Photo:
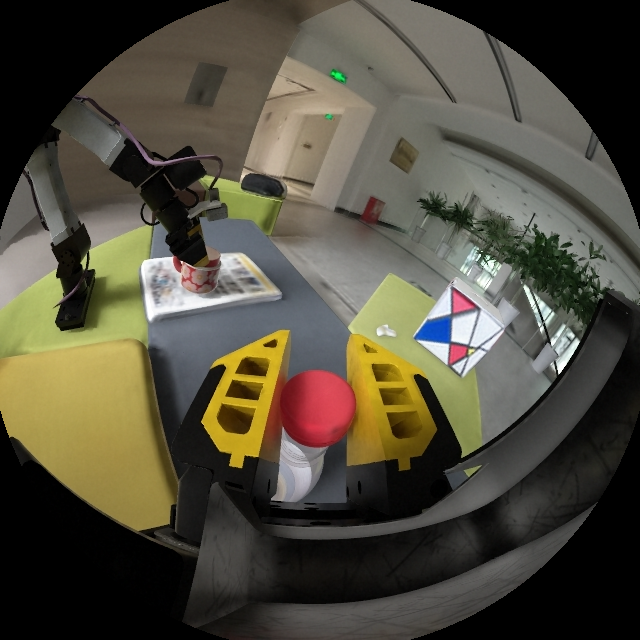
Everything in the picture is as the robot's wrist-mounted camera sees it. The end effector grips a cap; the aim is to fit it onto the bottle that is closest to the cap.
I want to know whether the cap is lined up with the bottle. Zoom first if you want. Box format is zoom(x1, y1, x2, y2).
zoom(260, 380, 400, 520)
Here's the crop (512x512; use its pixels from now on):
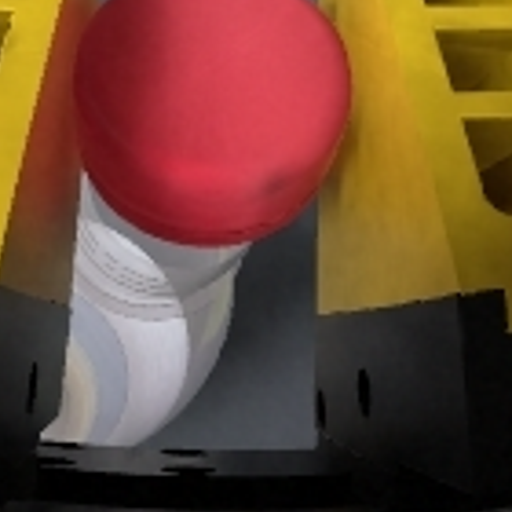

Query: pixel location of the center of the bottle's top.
x=172, y=191

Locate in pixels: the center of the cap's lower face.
x=205, y=134

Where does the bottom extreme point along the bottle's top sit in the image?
x=169, y=280

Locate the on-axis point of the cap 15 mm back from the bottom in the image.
x=214, y=68

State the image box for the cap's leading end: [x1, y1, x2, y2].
[78, 35, 329, 249]

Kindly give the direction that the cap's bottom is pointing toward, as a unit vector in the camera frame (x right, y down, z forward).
[-0.08, 0.80, 0.59]

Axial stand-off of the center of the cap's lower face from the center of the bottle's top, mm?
22.8 mm

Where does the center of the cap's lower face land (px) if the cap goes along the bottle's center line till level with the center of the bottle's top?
x=153, y=202

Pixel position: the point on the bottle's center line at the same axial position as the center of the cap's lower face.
x=225, y=123

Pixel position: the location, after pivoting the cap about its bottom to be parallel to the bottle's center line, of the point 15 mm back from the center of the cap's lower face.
x=249, y=74

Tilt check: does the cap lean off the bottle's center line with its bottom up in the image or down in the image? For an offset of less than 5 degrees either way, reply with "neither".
neither

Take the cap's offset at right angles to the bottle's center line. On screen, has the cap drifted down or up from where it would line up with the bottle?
Down

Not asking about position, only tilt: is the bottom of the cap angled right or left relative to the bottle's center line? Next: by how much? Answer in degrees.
Right, 15 degrees

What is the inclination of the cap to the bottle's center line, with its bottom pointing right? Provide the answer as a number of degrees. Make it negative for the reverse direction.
15
